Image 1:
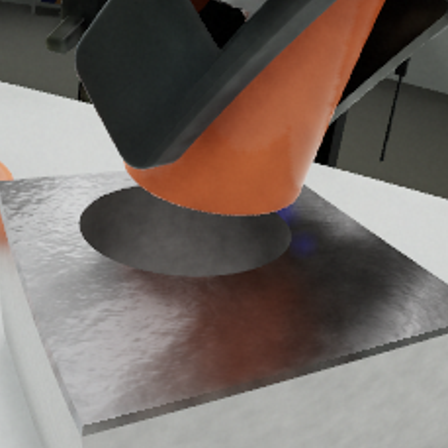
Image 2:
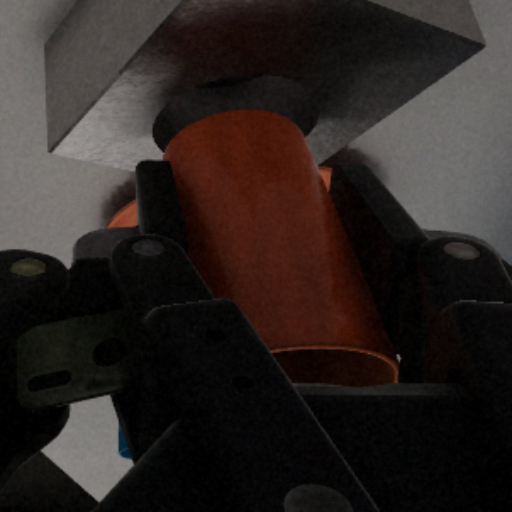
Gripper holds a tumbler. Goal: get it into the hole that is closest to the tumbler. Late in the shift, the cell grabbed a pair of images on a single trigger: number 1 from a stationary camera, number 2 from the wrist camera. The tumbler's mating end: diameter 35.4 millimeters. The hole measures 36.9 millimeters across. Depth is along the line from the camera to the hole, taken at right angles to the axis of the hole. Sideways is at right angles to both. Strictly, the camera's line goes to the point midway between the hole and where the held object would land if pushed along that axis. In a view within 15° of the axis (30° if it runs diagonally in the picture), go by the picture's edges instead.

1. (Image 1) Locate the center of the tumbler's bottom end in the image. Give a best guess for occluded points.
(211, 173)

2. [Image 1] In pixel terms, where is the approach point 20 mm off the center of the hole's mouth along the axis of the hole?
(198, 105)

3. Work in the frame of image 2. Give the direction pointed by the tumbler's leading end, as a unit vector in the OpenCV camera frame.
[-0.06, -0.79, 0.61]

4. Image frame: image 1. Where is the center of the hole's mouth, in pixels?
(185, 223)

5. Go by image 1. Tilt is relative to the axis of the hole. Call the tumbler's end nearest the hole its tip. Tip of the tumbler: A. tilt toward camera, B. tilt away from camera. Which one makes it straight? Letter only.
A

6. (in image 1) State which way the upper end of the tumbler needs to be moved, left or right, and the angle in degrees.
Left, 5 degrees

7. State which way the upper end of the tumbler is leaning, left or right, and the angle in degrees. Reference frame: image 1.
Right, 5 degrees

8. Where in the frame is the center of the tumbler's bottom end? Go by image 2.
(232, 153)

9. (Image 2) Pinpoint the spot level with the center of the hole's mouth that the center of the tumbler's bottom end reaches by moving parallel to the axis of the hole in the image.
(226, 118)

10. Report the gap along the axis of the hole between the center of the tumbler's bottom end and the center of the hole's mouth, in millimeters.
9 mm

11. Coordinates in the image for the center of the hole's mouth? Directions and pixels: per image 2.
(235, 124)

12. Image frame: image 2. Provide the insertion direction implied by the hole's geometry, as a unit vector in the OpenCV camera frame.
[-0.06, -0.85, 0.53]

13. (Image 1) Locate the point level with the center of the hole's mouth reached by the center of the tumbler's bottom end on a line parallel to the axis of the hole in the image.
(206, 224)

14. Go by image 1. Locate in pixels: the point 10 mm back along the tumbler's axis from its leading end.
(224, 115)

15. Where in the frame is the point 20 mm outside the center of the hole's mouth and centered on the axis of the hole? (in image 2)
(249, 204)

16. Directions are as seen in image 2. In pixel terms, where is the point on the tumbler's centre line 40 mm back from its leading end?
(268, 327)
